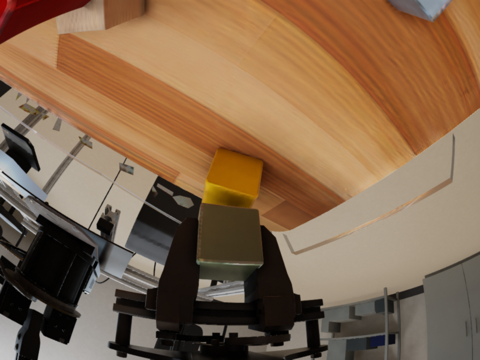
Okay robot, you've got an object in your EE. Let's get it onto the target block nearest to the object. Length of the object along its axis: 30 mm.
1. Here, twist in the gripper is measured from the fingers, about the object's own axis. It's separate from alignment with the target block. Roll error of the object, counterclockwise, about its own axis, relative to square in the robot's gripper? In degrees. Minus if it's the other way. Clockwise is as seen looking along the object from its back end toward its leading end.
-1
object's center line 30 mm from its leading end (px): (225, 272)
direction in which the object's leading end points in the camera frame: [-0.04, -0.76, 0.65]
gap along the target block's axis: 10 mm
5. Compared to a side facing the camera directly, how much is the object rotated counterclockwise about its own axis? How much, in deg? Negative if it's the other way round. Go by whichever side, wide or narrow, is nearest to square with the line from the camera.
-10
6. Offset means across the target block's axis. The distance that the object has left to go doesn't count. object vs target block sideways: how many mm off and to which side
1 mm, right
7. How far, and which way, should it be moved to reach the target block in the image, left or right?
1 mm left
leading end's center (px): (225, 219)
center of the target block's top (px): (226, 205)
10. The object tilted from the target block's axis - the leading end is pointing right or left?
left
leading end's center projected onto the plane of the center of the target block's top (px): (228, 205)
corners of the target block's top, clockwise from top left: (205, 182), (257, 197), (243, 223), (200, 211)
